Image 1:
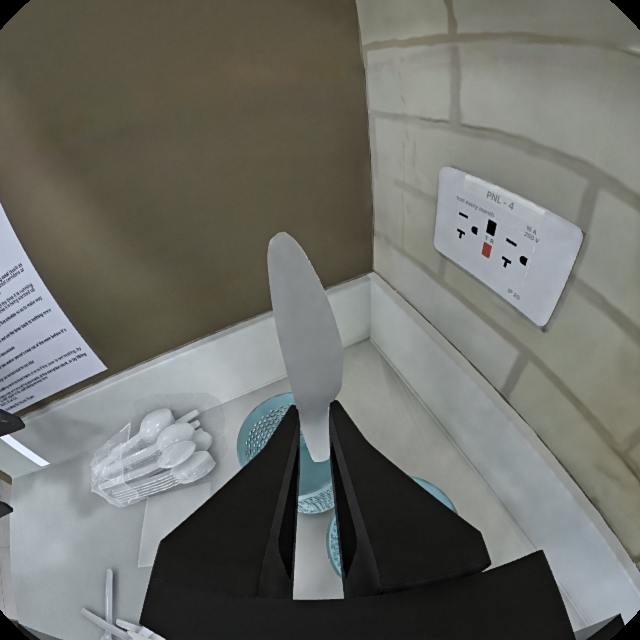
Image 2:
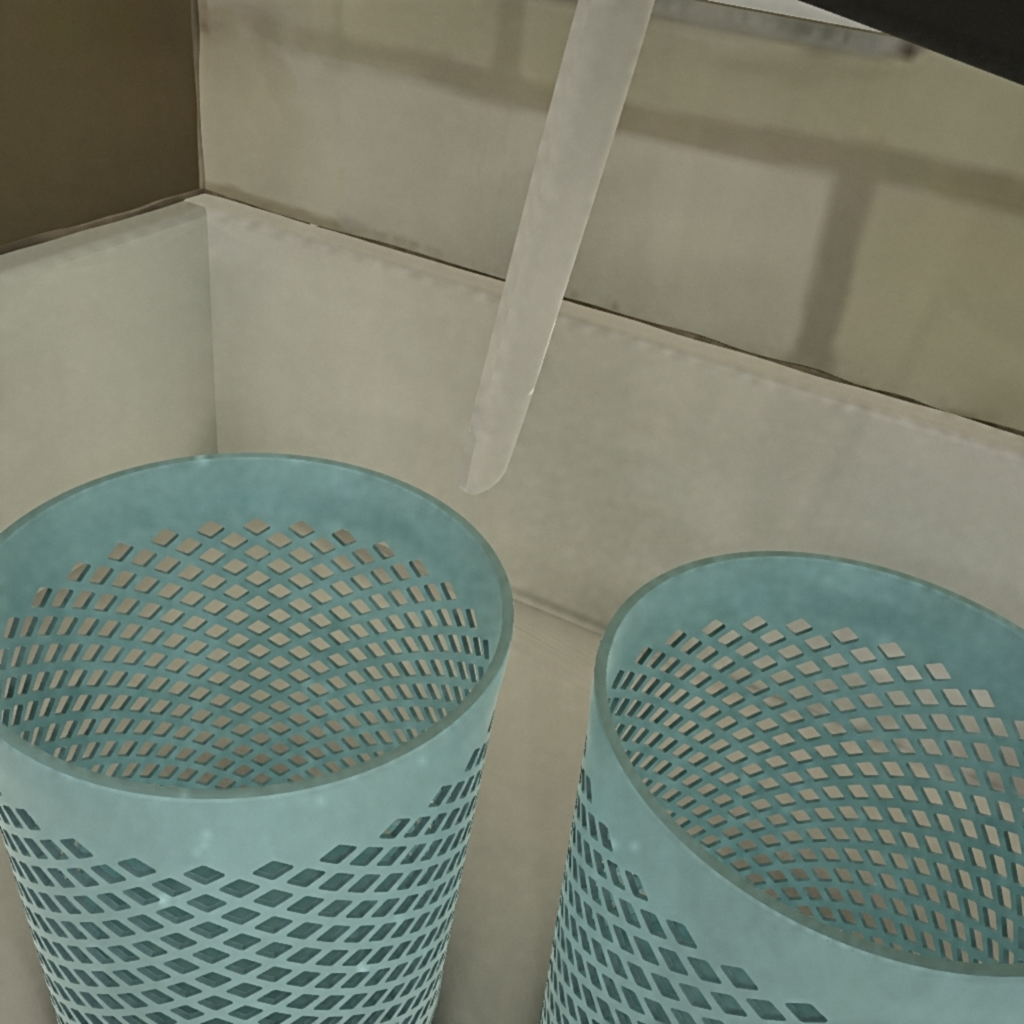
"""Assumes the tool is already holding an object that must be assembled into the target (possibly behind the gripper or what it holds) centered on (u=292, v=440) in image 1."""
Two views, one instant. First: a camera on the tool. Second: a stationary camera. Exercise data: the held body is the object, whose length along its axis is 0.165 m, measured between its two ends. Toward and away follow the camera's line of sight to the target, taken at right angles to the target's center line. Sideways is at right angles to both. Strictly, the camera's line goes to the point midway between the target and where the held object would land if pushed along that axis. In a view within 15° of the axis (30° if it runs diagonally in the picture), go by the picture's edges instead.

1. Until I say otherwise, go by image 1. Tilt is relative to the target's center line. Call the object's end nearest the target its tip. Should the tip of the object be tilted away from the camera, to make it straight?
No
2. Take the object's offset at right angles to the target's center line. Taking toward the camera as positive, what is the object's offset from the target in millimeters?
35.0 mm
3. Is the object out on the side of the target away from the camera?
No
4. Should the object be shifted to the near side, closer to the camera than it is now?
No
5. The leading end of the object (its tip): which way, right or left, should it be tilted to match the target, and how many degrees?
Right, 2°
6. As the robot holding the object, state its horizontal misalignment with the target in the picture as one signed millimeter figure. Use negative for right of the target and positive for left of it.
-13.0 mm
